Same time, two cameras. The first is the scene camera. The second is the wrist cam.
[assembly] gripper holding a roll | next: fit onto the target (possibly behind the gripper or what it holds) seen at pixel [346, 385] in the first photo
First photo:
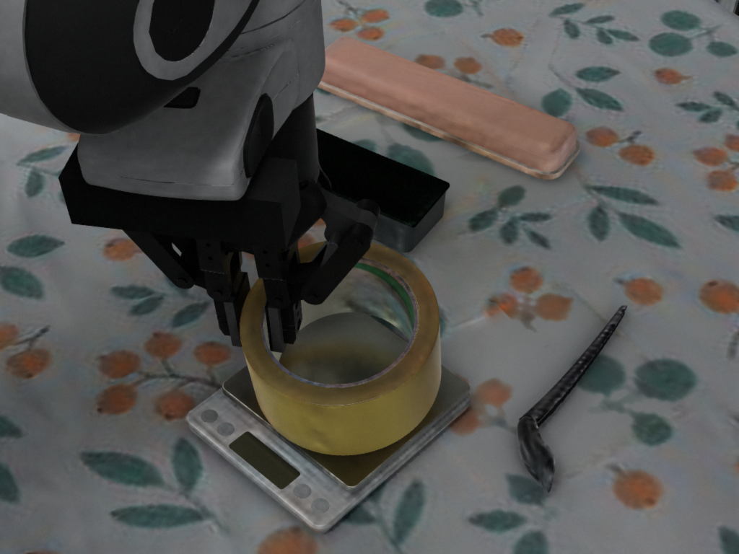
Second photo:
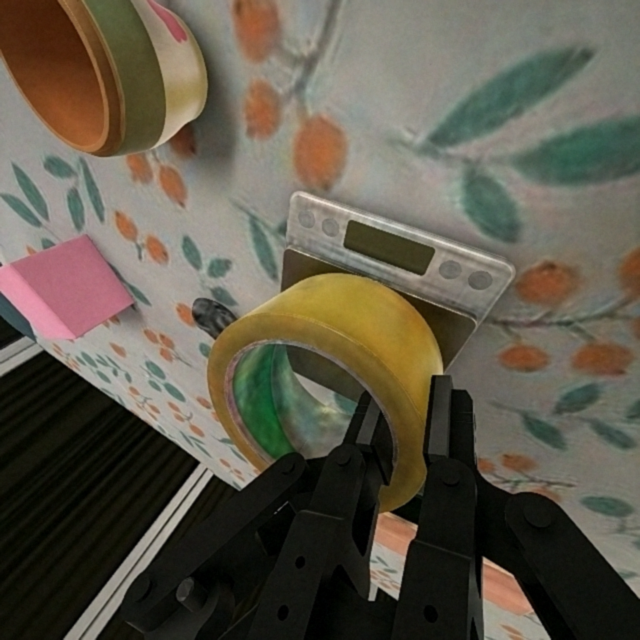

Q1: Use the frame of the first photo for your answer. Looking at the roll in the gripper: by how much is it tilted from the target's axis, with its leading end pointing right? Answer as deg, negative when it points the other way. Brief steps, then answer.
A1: Leading end at (347, 371)
50 mm back along its center line: (339, 321)
If it were straight, that would be at (349, 307)
The difference has a component of 9.7 px left
At about 1.95 px/mm, that's 9.7 / 1.95 = 5.0 mm
Its tail end leans asin(5.0 / 50) = 6° that way, so its leading end points right
Answer: +6
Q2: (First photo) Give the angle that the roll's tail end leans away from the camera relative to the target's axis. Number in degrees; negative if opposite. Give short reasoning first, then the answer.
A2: If it were straight, the roll would be seen about 41° from end-on
It's seen about 31° from end-on
Its tail end leans 41 - 31 = 10° towards the camera, so its leading end points away from the camera
Answer: -10
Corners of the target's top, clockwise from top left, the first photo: (217, 385), (341, 294), (474, 386), (351, 491)
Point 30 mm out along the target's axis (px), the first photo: (347, 349)
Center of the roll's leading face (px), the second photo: (345, 361)
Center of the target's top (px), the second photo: (352, 347)
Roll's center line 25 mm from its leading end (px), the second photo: (327, 387)
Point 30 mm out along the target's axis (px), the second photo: (332, 384)
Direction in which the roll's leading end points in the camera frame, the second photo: [0.42, -0.40, 0.81]
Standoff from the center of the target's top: 11.3 mm
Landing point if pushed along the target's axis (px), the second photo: (352, 348)
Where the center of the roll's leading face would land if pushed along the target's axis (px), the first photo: (346, 385)
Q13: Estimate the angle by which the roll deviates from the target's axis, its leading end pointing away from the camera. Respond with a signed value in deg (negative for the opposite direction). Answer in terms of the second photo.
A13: +11
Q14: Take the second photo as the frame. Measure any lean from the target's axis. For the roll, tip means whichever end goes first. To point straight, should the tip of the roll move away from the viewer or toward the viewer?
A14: toward
